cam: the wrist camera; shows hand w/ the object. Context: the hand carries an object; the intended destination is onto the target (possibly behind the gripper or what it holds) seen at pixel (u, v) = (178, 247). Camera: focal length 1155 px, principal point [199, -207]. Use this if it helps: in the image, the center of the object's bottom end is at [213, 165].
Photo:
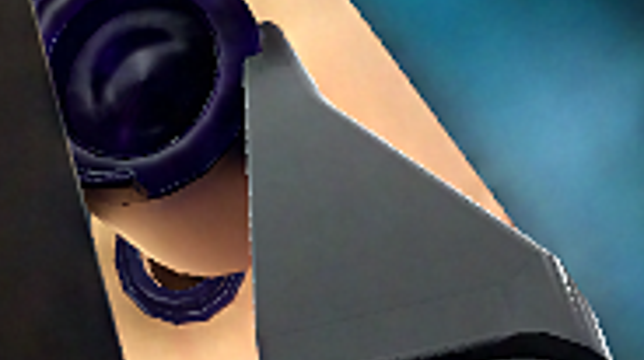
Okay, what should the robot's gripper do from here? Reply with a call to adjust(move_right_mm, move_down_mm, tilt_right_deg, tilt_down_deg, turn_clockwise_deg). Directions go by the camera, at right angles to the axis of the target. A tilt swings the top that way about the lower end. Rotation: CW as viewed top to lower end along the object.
adjust(-9.9, 5.4, 9, 5, 0)
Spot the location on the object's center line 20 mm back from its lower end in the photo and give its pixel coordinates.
[180, 125]
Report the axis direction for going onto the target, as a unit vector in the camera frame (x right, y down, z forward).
[0.08, 0.46, 0.88]
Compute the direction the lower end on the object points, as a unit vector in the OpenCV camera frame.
[0.23, 0.53, 0.82]
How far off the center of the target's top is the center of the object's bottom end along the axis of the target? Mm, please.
Unclear when looking along the axis: about 39 to 63 mm. A look from the side would help.
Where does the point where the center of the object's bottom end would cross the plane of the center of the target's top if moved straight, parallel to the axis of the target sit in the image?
[232, 216]
